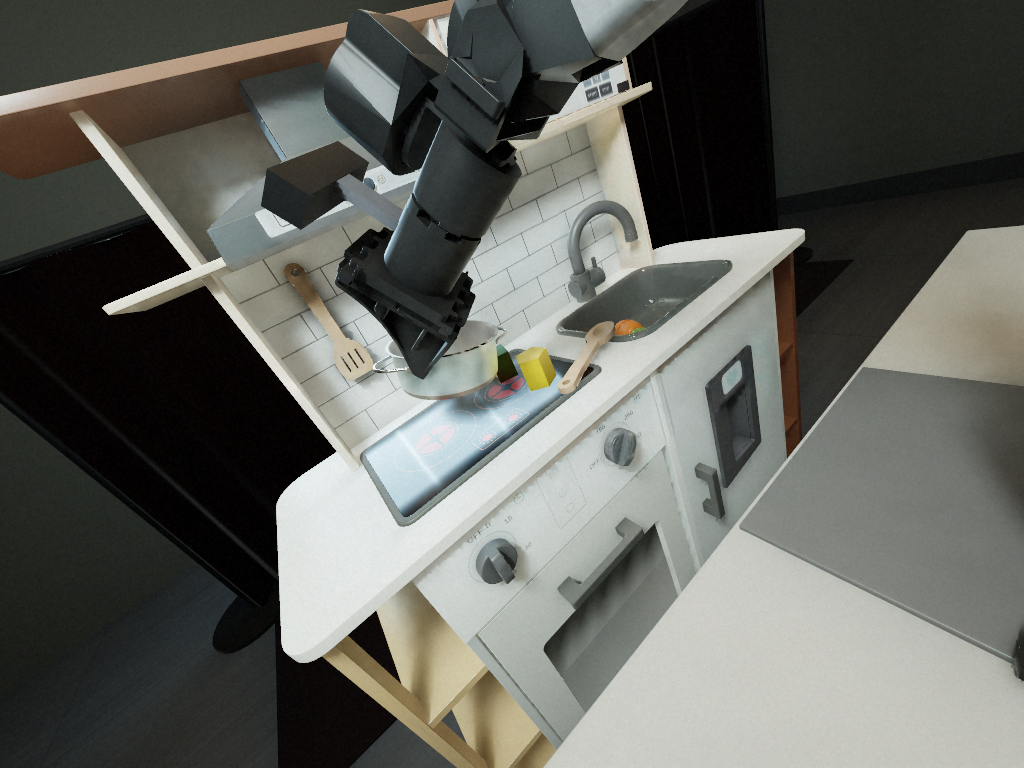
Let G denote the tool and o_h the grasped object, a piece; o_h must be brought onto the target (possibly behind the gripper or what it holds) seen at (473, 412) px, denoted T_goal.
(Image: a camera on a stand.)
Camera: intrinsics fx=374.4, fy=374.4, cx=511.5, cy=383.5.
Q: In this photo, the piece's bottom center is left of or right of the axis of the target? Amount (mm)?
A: left, 4.6 mm
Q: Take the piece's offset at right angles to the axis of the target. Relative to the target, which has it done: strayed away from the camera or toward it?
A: toward
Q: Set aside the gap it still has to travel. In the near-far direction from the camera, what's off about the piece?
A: It's too near the camera.
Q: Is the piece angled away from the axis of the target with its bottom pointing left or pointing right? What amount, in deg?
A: left, 15 deg
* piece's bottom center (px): (451, 380)
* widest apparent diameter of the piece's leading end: 88 px
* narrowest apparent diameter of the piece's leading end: 35 px
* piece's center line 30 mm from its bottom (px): (446, 356)
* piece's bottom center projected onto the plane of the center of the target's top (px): (472, 418)
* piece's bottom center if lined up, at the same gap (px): (453, 375)
